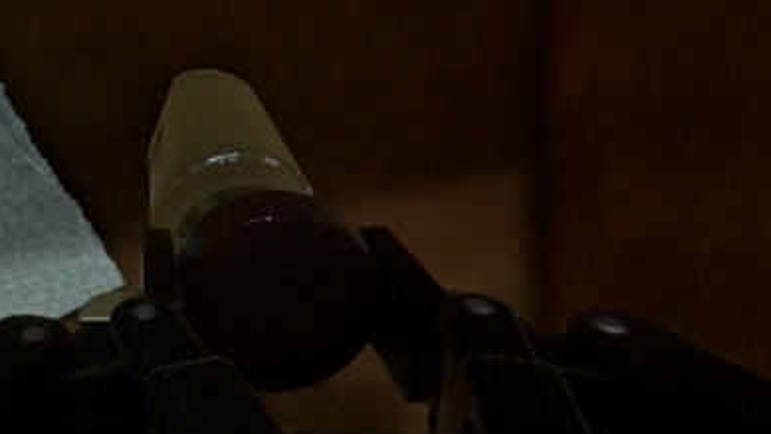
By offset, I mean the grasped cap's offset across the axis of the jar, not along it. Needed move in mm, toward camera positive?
3.8 mm

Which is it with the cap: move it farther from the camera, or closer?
Move it closer to the camera, 3.8 mm.

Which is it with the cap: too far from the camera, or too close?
Too far from the camera, 3.8 mm.

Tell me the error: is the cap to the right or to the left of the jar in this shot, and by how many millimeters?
To the right, 3.4 millimeters

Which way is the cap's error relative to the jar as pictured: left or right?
Right

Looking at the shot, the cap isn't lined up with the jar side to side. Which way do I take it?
Left
